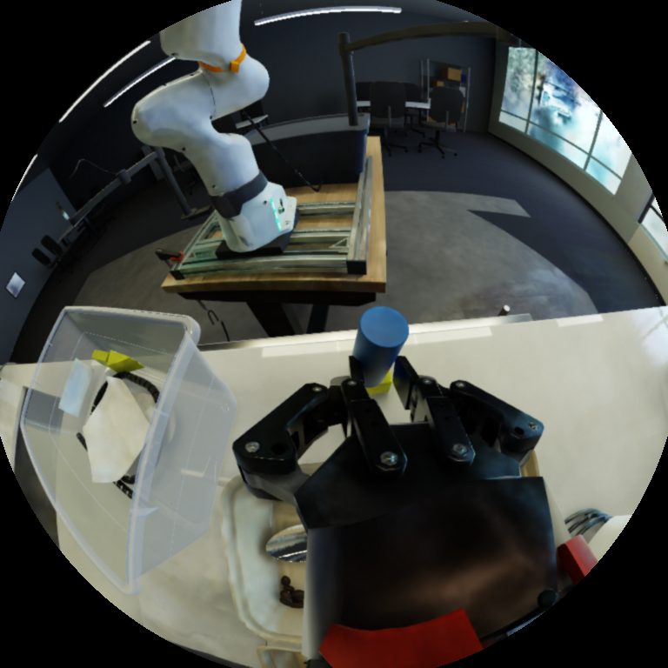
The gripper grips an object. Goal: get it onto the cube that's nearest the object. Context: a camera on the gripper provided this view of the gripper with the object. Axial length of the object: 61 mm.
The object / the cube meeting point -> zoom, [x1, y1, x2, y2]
[320, 300, 440, 420]
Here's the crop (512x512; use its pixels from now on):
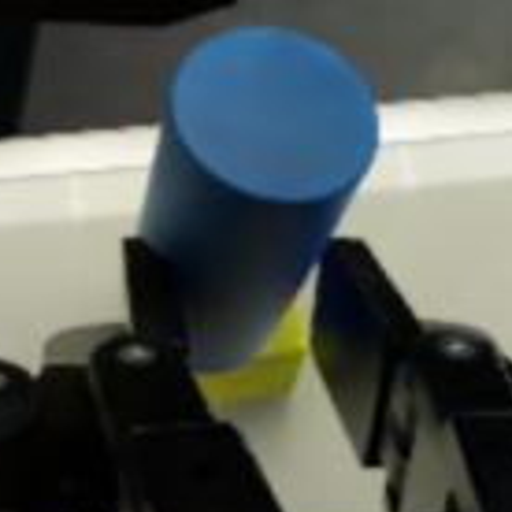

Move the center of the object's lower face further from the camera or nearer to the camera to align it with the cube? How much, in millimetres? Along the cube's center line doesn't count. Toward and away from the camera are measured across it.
4 mm further

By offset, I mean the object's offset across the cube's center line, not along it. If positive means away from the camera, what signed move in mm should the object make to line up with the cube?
+4 mm
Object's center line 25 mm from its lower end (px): (230, 236)
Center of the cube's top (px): (224, 293)
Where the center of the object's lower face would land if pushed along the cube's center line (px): (202, 311)
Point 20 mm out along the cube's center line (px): (227, 250)

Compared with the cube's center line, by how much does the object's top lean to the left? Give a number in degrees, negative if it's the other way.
-10

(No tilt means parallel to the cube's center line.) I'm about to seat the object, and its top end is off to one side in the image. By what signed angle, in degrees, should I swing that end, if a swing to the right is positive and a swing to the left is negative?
-10°
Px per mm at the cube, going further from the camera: 4.8

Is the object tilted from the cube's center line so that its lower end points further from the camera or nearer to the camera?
Nearer

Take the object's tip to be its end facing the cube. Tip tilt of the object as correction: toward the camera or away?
As correction, the tip should be tilted 4° away from the camera.
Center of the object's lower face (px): (202, 299)
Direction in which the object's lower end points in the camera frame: [-0.06, 0.55, 0.83]
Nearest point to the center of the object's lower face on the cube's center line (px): (225, 282)
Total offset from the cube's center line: 6 mm
